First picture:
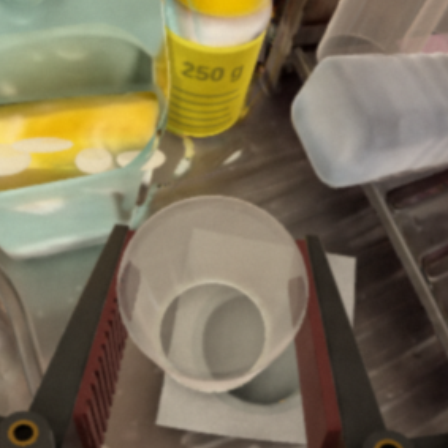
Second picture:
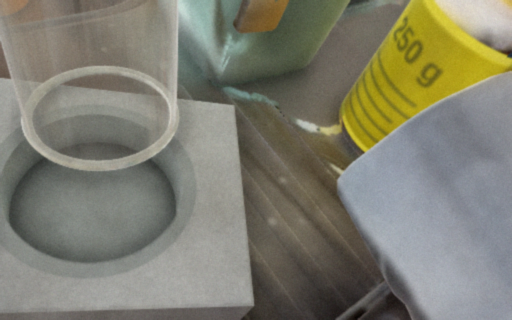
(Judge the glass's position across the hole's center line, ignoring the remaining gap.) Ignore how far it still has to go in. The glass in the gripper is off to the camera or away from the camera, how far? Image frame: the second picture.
Away from the camera, 28 mm.
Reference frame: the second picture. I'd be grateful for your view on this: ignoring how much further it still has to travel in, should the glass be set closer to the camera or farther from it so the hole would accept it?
closer
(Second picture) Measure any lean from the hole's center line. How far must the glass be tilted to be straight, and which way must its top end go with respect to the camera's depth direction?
8 degrees, top end toward the camera
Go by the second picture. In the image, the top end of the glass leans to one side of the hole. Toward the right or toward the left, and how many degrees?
Toward the left, 5°
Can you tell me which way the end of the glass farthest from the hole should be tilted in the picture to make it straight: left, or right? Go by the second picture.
Right
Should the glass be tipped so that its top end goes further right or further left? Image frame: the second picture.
right
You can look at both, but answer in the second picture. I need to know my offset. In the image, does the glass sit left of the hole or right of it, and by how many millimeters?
Right of it, 3 mm
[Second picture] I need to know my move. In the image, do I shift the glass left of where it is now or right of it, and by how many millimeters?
Left of it, 3 mm
